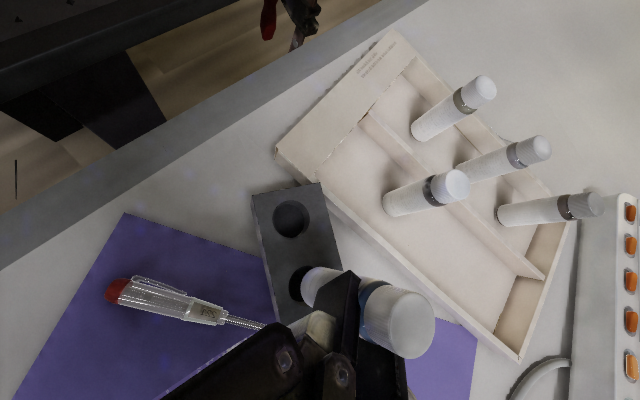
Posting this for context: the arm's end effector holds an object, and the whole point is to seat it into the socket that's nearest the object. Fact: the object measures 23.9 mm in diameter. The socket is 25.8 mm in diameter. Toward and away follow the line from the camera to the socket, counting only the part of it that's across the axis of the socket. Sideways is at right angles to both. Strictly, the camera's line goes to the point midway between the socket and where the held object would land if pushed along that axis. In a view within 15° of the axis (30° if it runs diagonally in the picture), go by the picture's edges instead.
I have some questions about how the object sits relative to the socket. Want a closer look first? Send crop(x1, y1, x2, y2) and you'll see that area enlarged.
crop(250, 200, 450, 400)
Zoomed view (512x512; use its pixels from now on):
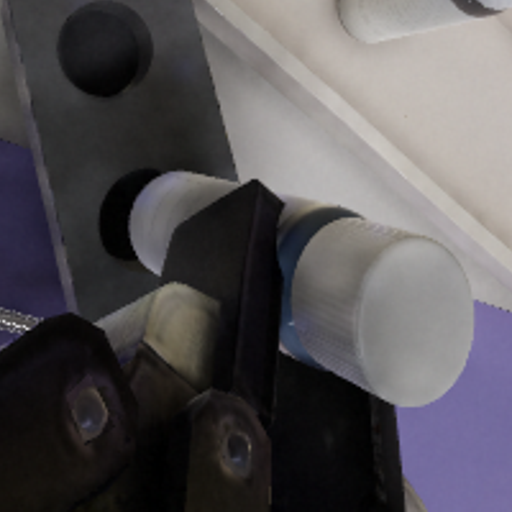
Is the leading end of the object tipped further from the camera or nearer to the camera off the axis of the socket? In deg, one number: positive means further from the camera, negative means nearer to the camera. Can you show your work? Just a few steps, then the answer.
If it were straight, the object would be seen about 18° from end-on
It's seen about 26° from end-on
Its back end leans 26 - 18 = 8° further from the camera, so its leading end points nearer to the camera
Answer: -8
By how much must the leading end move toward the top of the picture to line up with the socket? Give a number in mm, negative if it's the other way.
-2.3
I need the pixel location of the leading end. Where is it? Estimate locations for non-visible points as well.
[172, 221]
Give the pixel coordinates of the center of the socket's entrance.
[148, 219]
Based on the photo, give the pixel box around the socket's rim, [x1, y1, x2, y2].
[98, 168, 195, 272]
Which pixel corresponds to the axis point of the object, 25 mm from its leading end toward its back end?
[223, 241]
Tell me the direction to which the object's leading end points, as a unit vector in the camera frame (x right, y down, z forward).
[-0.42, 0.15, 0.89]
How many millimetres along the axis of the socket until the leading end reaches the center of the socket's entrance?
13.3 mm
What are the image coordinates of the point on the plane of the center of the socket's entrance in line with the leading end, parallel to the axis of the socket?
[158, 214]
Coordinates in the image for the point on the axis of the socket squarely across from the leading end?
[161, 227]
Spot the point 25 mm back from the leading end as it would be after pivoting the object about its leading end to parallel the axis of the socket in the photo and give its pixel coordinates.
[207, 238]
